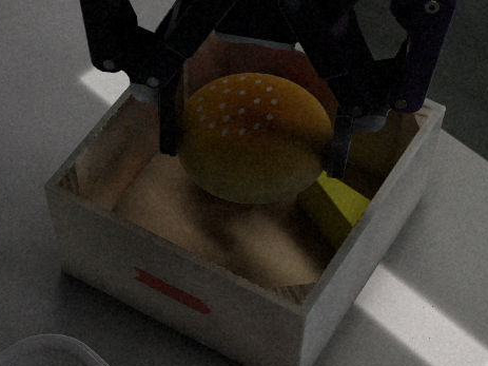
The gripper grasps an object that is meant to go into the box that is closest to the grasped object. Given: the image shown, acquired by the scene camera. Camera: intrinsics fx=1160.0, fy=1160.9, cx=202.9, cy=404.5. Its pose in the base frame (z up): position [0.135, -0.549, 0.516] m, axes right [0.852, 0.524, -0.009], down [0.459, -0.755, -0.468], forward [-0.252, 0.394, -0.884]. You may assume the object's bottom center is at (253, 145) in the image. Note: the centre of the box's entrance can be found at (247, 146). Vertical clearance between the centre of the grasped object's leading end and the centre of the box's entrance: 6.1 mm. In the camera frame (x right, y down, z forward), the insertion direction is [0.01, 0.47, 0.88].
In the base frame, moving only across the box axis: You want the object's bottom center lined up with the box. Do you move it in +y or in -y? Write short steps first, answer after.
Move right ≈ -2.4 mm, along [0.88, 0.48, 0.00]
Move away from the camera ≈ 4.6 mm, along [-0.48, 0.88, 0.00]
y: -2.4 × 0.48 + 4.6 × 0.88 = 2.9 mm
Final answer: +y
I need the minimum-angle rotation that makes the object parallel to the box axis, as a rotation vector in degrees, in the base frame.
[1, 0, 0]
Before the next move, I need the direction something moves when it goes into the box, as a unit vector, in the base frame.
[0.00, 0.00, -1.00]
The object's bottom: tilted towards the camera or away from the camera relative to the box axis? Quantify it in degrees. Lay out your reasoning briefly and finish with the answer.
If it were straight, the object would be seen about 41° from end-on
It's seen about 42° from end-on
Its tail end leans 42 - 41 = 1° away from the camera, so its bottom points towards the camera
Final answer: Towards, 1°
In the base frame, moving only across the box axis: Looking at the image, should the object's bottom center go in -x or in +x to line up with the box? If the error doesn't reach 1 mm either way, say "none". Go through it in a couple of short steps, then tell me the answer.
Move right ≈ -2.4 mm, along [0.88, 0.48, 0.00]
Move away from the camera ≈ 4.6 mm, along [-0.48, 0.88, 0.00]
x: -2.4 × 0.88 + 4.6 × -0.48 = -4.3 mm
Final answer: -x
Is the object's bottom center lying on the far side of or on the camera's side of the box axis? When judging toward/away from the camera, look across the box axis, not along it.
Camera's side
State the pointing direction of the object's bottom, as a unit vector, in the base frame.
[0.01, -0.02, -1.00]
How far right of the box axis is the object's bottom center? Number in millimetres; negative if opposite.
2.4
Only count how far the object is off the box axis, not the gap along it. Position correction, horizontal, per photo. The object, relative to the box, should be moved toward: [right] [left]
Left
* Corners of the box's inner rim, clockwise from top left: (203, 8), (434, 109), (299, 306), (54, 183)
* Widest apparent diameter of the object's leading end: 153 px
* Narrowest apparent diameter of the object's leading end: 117 px
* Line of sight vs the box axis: 40°
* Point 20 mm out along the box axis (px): (248, 115)
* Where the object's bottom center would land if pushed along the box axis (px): (252, 154)
